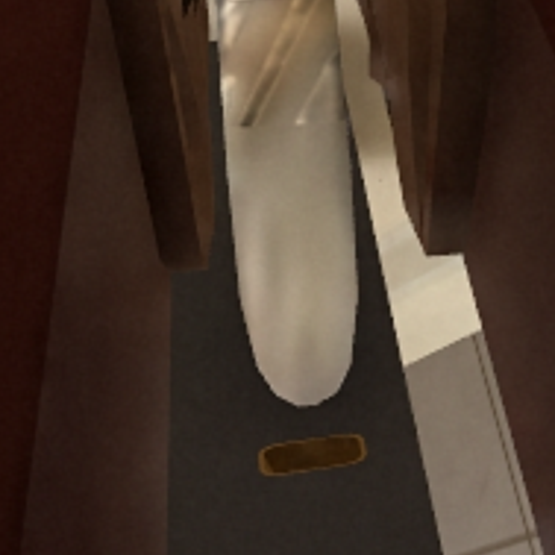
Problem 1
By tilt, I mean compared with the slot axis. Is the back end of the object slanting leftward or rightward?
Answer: It slants rightward.
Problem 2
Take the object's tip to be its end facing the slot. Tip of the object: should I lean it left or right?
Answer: Right.
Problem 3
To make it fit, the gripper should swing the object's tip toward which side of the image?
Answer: Right
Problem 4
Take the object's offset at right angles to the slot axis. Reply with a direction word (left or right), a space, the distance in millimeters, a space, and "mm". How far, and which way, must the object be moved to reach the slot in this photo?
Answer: left 3.2 mm
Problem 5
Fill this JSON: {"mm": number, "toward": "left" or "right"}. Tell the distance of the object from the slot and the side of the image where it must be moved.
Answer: {"mm": 3.2, "toward": "left"}
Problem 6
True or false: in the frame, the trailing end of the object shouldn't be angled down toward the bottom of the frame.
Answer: False
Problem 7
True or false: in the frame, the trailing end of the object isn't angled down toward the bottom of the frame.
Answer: True
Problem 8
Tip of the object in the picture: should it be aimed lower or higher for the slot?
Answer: higher
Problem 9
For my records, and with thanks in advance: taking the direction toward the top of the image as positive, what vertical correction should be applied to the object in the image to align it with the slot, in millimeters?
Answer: +2.0 mm
